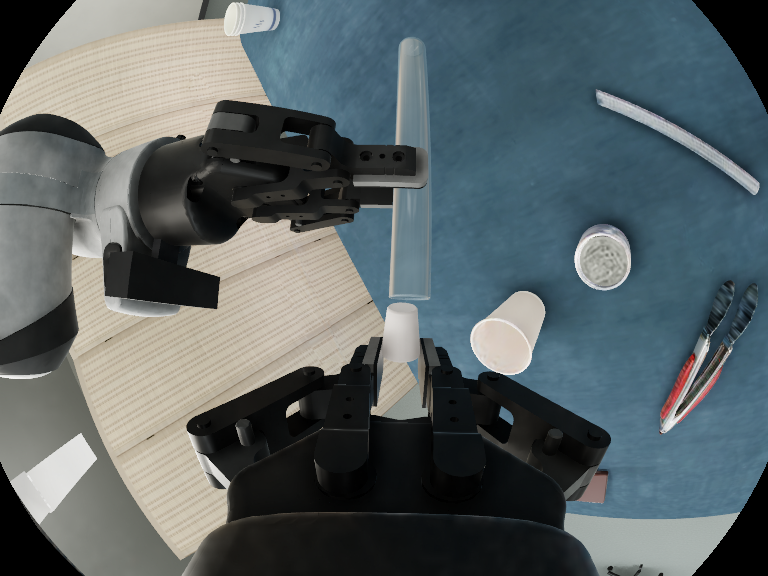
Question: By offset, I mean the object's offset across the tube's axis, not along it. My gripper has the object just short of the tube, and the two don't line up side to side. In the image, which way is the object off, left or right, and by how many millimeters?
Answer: Left, 3.5 mm
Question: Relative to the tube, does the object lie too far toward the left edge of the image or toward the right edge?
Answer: It lies too far toward the left edge.
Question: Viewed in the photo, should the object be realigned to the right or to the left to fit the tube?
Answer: Right
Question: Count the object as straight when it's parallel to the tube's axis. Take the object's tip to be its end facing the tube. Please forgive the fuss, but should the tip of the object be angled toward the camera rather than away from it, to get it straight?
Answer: No
